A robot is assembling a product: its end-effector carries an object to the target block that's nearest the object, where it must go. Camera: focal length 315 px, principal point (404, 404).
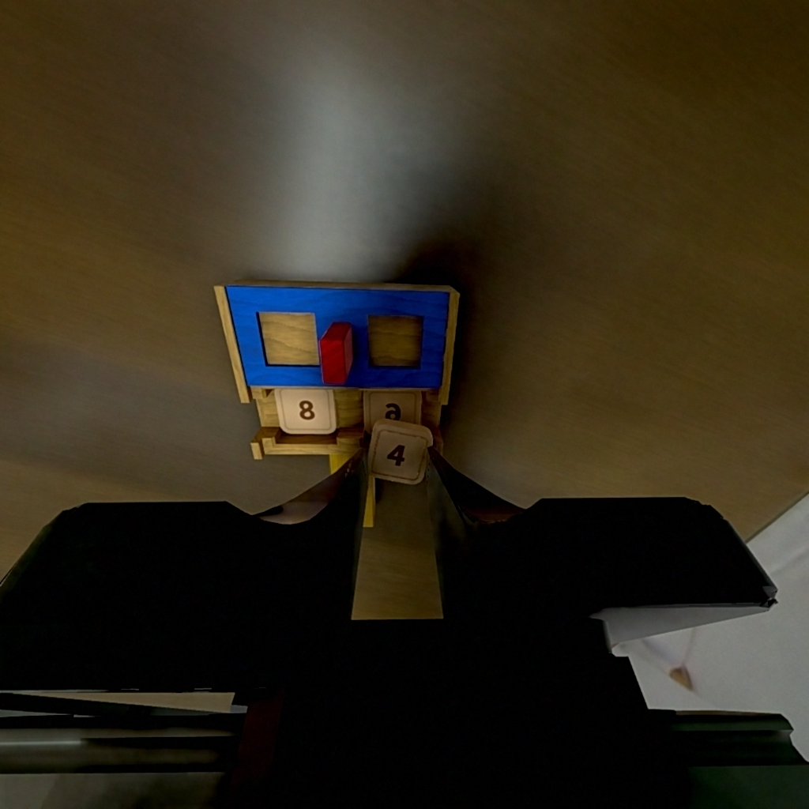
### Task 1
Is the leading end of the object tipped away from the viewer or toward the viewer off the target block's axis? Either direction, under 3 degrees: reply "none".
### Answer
Away
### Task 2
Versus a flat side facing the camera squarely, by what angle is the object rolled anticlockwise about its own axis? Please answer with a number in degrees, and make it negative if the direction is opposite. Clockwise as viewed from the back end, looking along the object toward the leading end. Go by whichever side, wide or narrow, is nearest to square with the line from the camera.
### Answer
-12
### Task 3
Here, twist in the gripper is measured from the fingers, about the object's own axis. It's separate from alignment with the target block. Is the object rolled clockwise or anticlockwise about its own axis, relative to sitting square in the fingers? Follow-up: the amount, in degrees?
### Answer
13 degrees clockwise
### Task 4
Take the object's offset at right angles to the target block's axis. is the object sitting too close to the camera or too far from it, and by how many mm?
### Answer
too far from the camera, 14.1 mm
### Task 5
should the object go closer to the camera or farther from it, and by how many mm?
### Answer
closer to the camera, 14.1 mm
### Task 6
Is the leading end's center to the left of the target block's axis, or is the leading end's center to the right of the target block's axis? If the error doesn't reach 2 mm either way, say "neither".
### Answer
Right
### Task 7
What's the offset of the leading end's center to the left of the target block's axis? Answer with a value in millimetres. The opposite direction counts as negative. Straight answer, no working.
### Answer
-2.6
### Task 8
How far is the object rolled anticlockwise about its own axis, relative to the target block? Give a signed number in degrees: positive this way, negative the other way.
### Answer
-11
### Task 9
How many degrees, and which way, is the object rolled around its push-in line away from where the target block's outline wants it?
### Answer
11° clockwise.
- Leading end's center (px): (398, 448)
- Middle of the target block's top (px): (392, 412)
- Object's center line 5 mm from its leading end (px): (398, 453)
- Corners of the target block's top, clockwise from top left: (362, 386), (422, 386), (419, 437), (364, 436)
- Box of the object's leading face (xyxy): [365, 416, 433, 478]
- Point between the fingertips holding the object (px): (395, 443)
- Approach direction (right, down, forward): [-0.04, -0.47, 0.88]
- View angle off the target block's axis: 29 degrees
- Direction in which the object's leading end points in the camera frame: [-0.02, -0.31, 0.95]
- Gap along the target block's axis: 10.1 mm
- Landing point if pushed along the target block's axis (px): (398, 436)
